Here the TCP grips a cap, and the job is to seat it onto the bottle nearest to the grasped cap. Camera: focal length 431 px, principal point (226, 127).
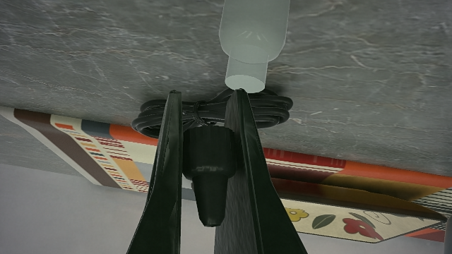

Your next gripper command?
Tilt the cap's tail end 12.1° left and 2.2° away from the camera, pivoting on its leading end. Move the cap 8.2 mm right and 3.4 mm toward the camera. Then push it straight on.

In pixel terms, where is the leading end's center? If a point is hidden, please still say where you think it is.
(207, 134)

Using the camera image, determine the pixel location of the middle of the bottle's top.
(244, 84)

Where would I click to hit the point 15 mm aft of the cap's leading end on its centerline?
(210, 186)

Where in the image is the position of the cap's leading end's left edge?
(180, 135)

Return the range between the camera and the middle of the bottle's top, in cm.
12.5 cm

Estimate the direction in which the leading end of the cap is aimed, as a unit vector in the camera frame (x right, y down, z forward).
[-0.06, -0.93, 0.36]

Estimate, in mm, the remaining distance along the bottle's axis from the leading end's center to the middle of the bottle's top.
15.9 mm

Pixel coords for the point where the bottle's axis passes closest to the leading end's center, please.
(237, 135)

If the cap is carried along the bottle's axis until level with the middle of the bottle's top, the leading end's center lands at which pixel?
(216, 84)

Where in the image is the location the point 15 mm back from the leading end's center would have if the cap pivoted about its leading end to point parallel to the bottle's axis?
(198, 186)

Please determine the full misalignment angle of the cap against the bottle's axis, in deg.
12.3°
